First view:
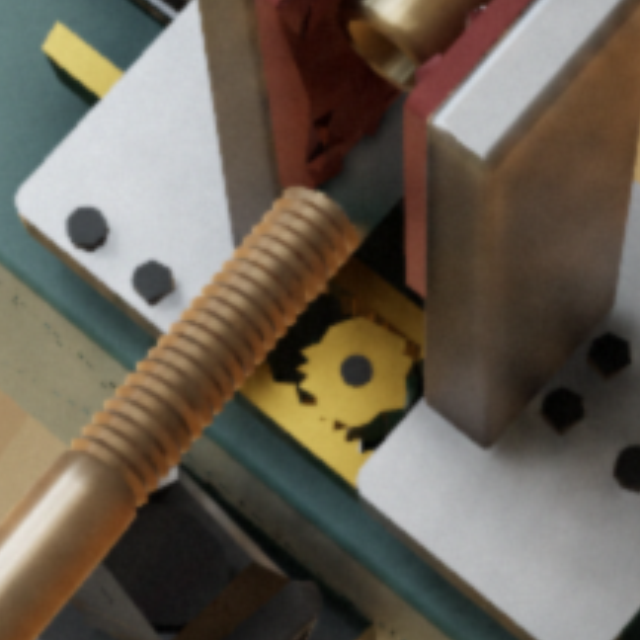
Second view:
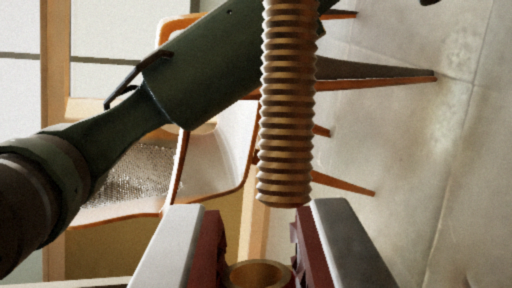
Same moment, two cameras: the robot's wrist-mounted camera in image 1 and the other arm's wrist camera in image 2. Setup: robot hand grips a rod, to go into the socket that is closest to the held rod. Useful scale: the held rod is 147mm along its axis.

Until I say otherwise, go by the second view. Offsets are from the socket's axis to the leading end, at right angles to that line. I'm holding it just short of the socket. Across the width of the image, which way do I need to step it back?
To the left.

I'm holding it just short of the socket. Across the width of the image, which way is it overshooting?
To the right.

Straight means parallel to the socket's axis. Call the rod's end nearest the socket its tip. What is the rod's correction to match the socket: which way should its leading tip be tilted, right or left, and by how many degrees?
Right, 4 degrees

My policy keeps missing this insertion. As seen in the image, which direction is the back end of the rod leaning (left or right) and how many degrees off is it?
Right, 4 degrees

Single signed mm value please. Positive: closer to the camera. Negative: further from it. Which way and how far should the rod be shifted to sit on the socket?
-3.6

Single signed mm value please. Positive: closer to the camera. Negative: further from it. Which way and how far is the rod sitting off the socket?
3.6

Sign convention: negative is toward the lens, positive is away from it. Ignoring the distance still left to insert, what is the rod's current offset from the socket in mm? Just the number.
-3.6

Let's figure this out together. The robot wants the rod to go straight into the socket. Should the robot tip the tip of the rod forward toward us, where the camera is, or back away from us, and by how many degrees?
Back away from us, 12 degrees.

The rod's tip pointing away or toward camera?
toward
